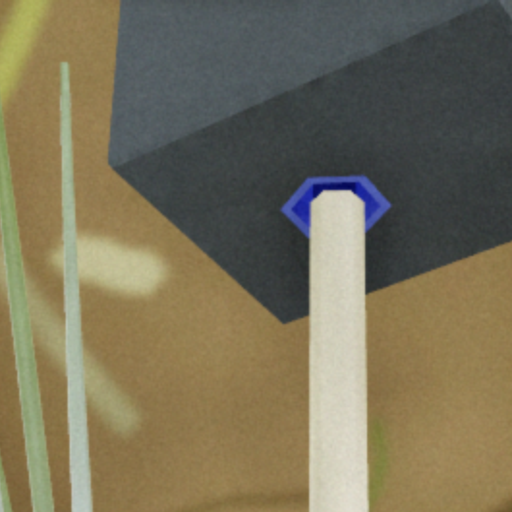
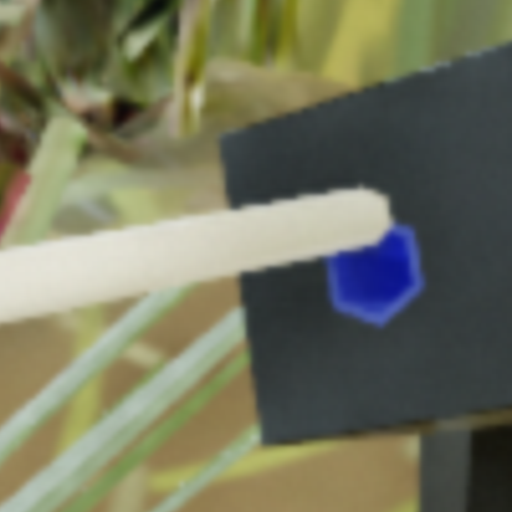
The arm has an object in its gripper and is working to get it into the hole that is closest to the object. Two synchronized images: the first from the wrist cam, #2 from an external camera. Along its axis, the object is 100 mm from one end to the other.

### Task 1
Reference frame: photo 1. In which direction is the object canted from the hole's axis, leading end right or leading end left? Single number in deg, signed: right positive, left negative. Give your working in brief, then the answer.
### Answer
Leading end at [337, 202]
20 mm back along its center line: [338, 410]
If it were straight, that would be at [341, 391]
The difference has a component of 3.3 px left
At about 11.95 px/mm, that's 3.3 / 11.95 = 0.3 mm
Its rear end leans asin(0.3 / 20) = 1° that way, so its leading end points right
Answer: 1
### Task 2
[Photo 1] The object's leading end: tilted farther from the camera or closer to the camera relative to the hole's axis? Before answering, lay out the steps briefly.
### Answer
Leading end at [337, 202]
20 mm back along its center line: [338, 410]
If it were straight, that would be at [341, 391]
The difference has a component of 22.0 px farther from the camera
At about 6.41 px/mm, that's 22.0 / 6.41 = 3.4 mm
Its rear end leans asin(3.4 / 20) = 10° that way, so its leading end points closer to the camera
Answer: closer
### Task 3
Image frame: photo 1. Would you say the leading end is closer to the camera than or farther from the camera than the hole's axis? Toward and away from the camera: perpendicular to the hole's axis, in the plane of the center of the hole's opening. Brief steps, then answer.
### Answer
Photo 1: leading end at [337, 202], hole at [335, 207]
Photo 2: leading end at [368, 215], hole at [372, 269]
Let g be the gap along the axis, d the offset away from photo 1's camera, and s the offset to the right in photo 1
s ≈ 0.1 mm
In photo 1 it looks -0.4 mm out along the axis: 0.77 g + 0.63 d = -0.4
In photo 2 it looks -4.4 mm across the axis (down is positive): 0.96 d + 0.29 s = -4.4
Solving: g = 3.3 mm, d = -4.6 mm
Answer: closer
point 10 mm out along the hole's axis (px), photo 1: [337, 294]
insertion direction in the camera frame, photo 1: [-0.02, -0.85, 0.52]
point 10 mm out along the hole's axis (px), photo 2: [304, 267]
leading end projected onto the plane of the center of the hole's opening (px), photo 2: [390, 217]
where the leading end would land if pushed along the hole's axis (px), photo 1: [336, 174]
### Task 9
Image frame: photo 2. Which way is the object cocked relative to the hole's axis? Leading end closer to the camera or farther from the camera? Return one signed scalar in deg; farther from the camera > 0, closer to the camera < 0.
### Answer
-3
